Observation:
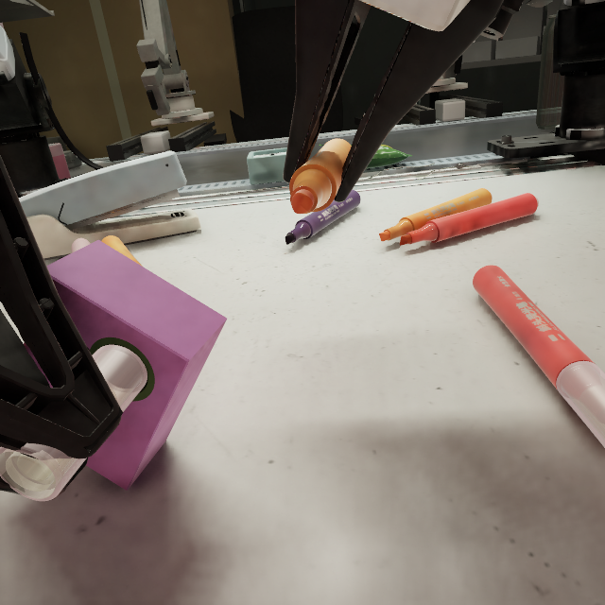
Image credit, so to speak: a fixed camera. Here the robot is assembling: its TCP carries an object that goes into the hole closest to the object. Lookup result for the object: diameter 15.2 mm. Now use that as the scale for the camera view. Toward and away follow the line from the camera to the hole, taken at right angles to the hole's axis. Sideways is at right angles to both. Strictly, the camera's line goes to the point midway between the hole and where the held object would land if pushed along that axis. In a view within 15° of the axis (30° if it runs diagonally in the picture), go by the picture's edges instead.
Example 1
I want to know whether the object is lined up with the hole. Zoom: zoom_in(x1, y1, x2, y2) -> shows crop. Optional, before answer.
zoom_in(0, 240, 250, 490)
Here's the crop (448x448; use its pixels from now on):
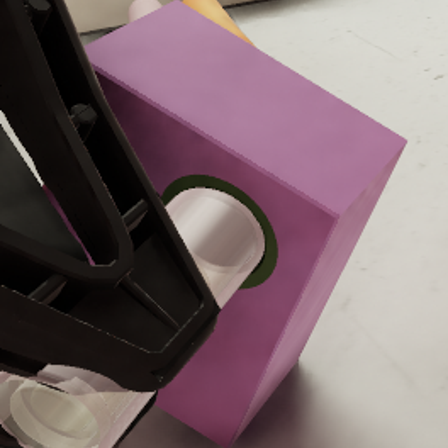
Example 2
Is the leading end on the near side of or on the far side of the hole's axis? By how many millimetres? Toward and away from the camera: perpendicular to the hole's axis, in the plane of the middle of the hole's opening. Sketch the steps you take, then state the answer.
Leading end at [216, 231], hole at [217, 233]
Gap along the axis ≈ 3.5 mm
Pushed straight in, it lands at [230, 218]
Its miss has a component of 19.4 px to the near side
Scale that way ≈ 4.69 px/mm
Offset = 19.4 / 4.69 = 4.1 mm
Final answer: 4.1 mm to the near side
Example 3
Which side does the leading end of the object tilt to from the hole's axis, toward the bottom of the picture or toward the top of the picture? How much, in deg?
5 degrees up
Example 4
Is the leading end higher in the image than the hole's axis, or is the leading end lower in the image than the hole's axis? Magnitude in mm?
0.4 mm higher
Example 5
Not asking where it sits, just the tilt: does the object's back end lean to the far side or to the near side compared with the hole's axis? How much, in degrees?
2 degrees to the near side
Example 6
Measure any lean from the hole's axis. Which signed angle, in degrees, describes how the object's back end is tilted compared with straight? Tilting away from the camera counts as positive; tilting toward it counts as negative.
-2°
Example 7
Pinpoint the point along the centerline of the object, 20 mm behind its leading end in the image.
[135, 322]
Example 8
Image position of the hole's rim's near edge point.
[246, 207]
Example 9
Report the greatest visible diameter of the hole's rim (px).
109
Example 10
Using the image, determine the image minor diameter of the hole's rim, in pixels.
75
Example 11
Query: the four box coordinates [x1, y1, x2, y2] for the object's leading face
[167, 187, 264, 273]
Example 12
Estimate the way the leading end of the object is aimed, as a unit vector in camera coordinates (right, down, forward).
[0.20, -0.47, 0.86]
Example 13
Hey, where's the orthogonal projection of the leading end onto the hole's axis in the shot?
[203, 246]
